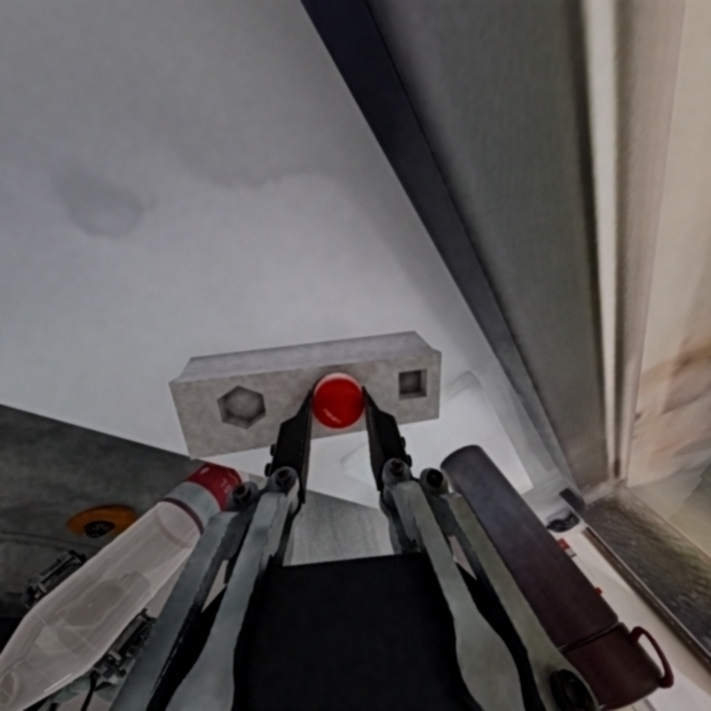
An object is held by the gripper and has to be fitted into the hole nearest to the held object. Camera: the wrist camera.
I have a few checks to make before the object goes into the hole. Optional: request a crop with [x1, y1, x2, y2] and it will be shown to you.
[280, 320, 380, 420]
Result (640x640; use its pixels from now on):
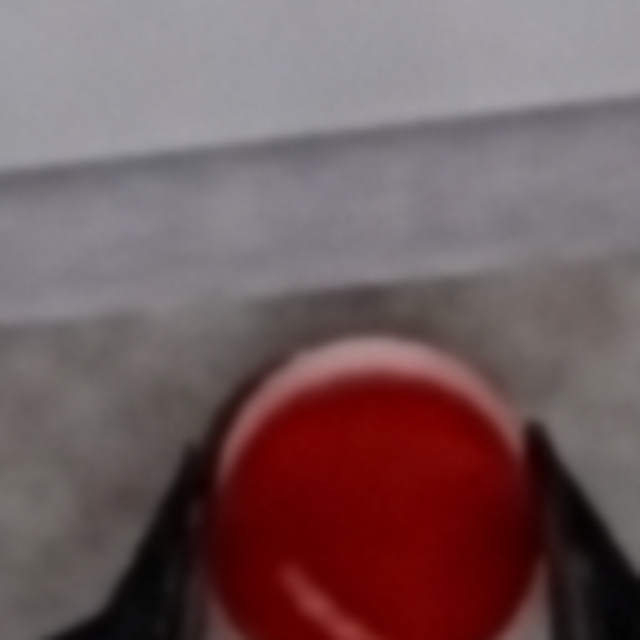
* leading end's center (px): x=373, y=480
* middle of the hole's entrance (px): x=341, y=483
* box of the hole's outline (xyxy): [191, 343, 486, 617]
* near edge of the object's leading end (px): x=335, y=341
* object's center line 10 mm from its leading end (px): x=375, y=522
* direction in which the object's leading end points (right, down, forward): [-0.10, -0.24, 0.97]
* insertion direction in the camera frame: [-0.20, -0.24, 0.95]
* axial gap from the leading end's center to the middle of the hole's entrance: 13.4 mm
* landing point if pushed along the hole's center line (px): x=358, y=431
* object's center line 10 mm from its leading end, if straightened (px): x=385, y=522
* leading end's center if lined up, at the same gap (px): x=354, y=536
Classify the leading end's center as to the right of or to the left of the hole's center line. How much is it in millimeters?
3.3 mm right
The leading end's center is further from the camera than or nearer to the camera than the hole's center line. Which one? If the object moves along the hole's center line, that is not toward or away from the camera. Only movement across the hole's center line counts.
nearer
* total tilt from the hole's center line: 6 degrees
